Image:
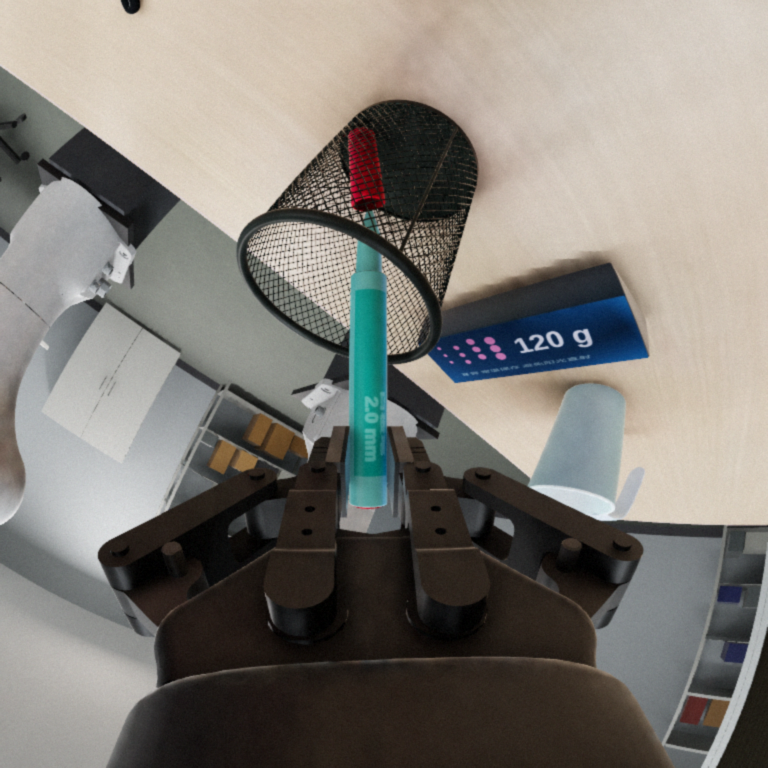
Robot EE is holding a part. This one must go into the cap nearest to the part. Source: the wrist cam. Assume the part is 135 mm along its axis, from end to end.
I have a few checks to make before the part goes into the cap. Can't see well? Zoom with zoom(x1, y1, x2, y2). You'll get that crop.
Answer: zoom(320, 190, 420, 290)
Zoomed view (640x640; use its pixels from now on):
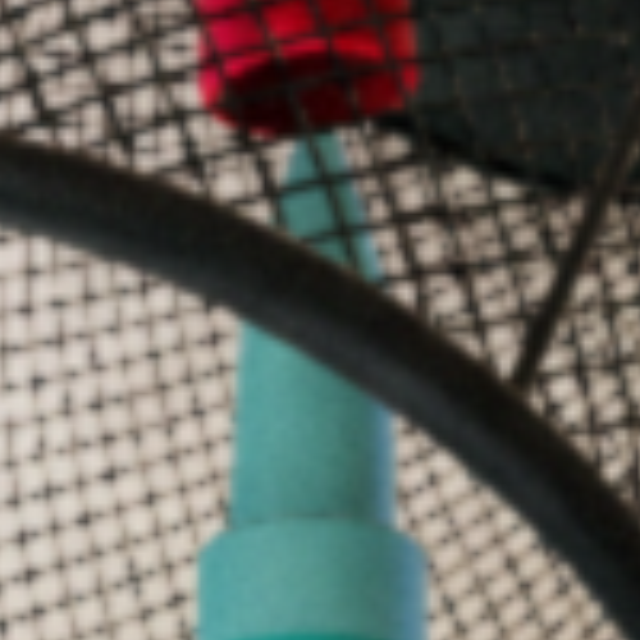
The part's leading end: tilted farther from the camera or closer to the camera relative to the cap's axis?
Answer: Farther
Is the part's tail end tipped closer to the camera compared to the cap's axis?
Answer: Yes
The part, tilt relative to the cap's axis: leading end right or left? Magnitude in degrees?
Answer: 6° right
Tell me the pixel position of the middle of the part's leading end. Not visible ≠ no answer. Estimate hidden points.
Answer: (318, 133)
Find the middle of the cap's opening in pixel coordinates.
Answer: (309, 93)
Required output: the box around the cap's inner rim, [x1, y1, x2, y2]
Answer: [218, 51, 401, 132]
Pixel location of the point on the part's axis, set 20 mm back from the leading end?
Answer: (315, 364)
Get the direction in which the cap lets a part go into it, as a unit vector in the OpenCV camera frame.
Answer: [-0.10, -0.99, -0.02]
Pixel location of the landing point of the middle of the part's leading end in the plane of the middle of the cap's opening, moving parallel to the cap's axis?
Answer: (314, 95)
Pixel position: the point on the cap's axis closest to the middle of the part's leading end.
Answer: (313, 131)
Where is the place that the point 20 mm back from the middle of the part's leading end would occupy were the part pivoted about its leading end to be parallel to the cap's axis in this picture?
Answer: (343, 375)
